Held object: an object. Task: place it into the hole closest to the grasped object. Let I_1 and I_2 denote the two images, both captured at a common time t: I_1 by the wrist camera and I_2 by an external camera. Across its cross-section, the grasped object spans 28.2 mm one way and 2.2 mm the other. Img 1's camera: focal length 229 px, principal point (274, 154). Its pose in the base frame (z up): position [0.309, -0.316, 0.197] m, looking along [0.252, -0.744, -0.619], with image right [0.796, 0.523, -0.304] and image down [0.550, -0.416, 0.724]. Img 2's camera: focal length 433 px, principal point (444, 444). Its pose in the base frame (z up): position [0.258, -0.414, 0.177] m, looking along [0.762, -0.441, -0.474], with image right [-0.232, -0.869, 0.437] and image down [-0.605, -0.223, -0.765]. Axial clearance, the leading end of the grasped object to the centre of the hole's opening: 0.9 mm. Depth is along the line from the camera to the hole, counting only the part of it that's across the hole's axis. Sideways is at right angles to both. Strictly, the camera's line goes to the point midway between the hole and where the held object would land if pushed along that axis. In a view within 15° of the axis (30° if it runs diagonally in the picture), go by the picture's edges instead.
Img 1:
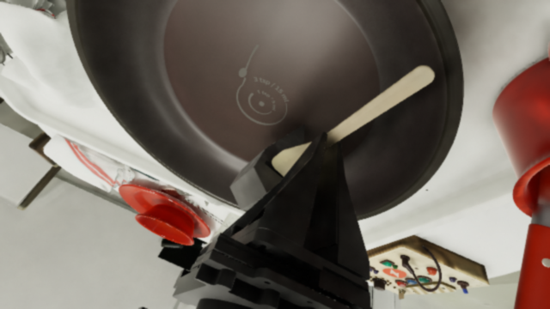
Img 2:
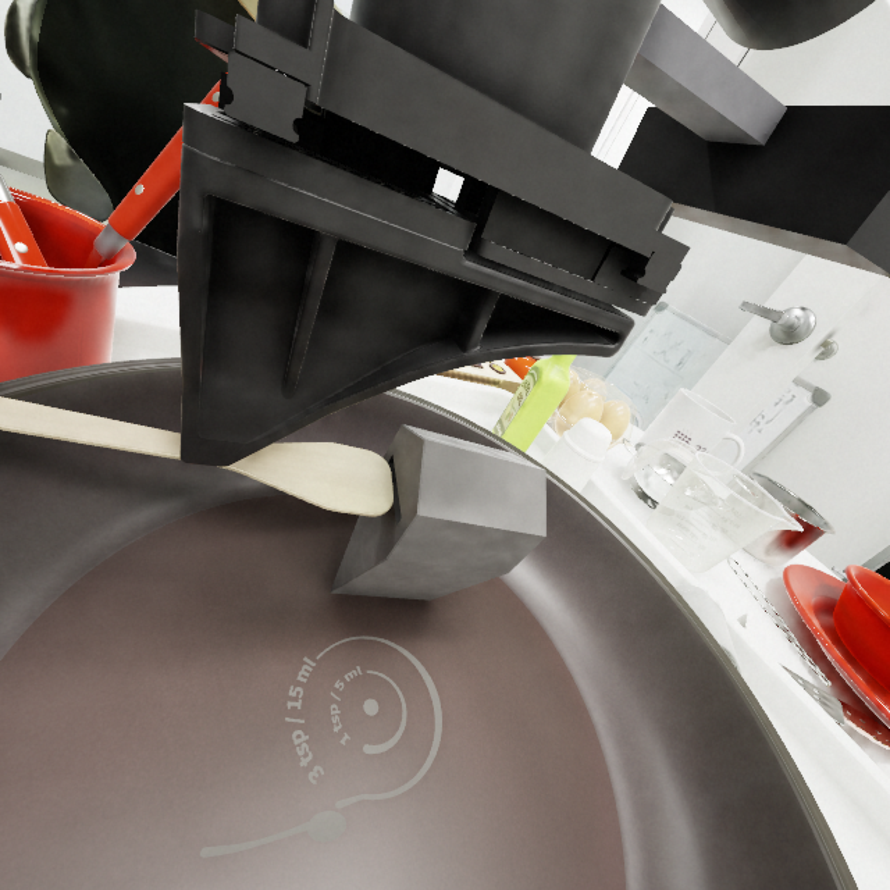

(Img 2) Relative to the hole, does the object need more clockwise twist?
No.
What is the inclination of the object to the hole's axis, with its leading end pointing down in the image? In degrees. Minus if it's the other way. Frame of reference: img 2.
-1
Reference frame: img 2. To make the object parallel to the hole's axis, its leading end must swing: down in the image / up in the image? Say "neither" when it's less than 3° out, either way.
neither
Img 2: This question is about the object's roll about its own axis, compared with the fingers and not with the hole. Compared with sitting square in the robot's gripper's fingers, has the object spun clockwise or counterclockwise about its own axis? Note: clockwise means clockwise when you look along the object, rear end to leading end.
Clockwise
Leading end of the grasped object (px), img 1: (280, 172)
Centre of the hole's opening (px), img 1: (278, 172)
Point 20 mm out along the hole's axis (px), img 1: (292, 163)
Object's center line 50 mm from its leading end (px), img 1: (318, 146)
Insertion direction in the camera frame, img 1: [-0.52, 0.42, 0.74]
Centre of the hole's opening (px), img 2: (394, 487)
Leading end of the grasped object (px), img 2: (391, 485)
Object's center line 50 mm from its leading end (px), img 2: (241, 457)
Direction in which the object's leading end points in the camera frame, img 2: [0.87, 0.21, 0.44]
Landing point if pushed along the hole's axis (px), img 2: (394, 486)
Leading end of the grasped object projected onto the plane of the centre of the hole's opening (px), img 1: (279, 173)
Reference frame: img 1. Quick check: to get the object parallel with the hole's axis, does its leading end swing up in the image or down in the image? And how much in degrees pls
Up, 1°
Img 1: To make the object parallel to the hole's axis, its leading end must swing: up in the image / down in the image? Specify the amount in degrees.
Up, 1°
